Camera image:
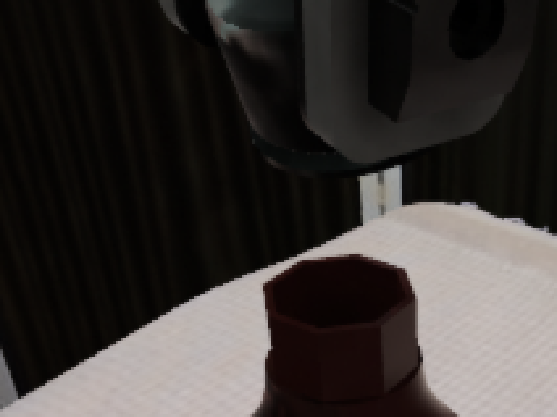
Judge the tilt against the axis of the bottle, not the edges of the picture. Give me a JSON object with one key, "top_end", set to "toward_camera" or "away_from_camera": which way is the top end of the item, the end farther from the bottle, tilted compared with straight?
{"top_end": "toward_camera"}
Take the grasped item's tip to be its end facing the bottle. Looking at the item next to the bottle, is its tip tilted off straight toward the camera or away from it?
Its tip is tilted off away from the camera.
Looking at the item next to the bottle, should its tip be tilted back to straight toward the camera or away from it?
Its tip should be tilted back toward the camera.
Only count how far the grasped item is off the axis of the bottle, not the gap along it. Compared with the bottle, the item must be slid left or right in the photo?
Left
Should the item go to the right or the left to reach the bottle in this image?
The left
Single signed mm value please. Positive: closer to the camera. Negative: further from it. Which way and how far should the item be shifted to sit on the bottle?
-5.6
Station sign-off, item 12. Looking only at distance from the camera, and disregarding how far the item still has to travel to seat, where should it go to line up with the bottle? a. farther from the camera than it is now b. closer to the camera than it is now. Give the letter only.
a
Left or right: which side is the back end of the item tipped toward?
Left
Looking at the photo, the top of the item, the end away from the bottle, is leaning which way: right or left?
left
